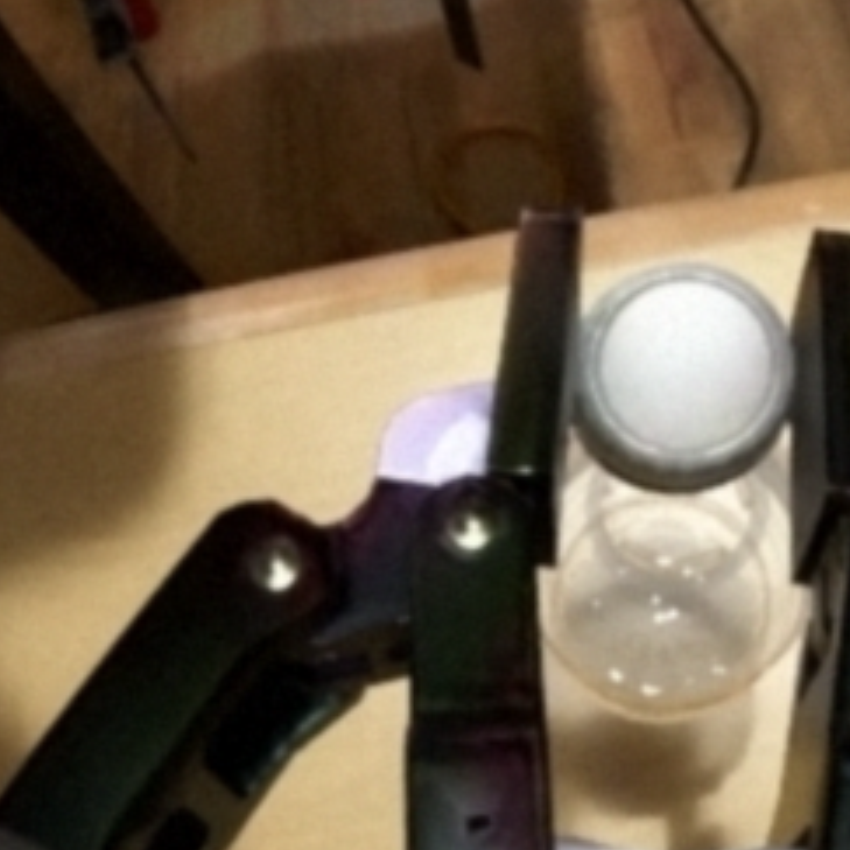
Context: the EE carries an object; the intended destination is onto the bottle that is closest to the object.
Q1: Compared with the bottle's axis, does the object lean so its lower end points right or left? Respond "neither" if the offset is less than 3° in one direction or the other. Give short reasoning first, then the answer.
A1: Lower end at (679, 380)
10 mm back along its center line: (684, 367)
If it were straight, that would be at (682, 355)
The difference has a component of 1.8 px right
At about 8.33 px/mm, that's 1.8 / 8.33 = 0.2 mm
Its top leans asin(0.2 / 10) = 1° that way, so its lower end points left
So: neither
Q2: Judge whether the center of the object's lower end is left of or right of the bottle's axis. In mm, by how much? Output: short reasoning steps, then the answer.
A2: Lower end at (679, 380), bottle at (679, 494)
Gap along the axis ≈ 45.9 mm
Pushed straight on, it lands at (669, 464)
Its miss has a component of 9.7 px left
Scale that way ≈ 6.05 px/mm
Offset = 9.7 / 6.05 = 1.6 mm
So: left, 1.6 mm
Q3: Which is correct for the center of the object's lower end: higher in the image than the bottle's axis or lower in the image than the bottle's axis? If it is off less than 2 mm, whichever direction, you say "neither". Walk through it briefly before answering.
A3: Lower end at (679, 380), bottle at (679, 494)
Gap along the axis ≈ 45.9 mm
Pushed straight on, it lands at (669, 464)
Its miss has a component of 29.9 px up in the image
Scale that way ≈ 5.89 px/mm
Offset = 29.9 / 5.89 = 5.1 mm
So: higher
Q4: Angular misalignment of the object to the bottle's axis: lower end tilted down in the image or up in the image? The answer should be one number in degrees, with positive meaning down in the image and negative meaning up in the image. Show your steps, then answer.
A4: Lower end at (679, 380)
10 mm back along its center line: (684, 367)
If it were straight, that would be at (682, 355)
The difference has a component of 11.5 px down in the image
At about 7.9 px/mm, that's 11.5 / 7.9 = 1.5 mm
Its top leans asin(1.5 / 10) = 9° that way, so its lower end points up in the image
So: -9
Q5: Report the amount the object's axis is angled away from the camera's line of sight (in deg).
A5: 10°
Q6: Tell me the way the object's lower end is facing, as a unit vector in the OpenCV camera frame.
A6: [-0.07, 0.21, 0.97]
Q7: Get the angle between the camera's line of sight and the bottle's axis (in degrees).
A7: 12°
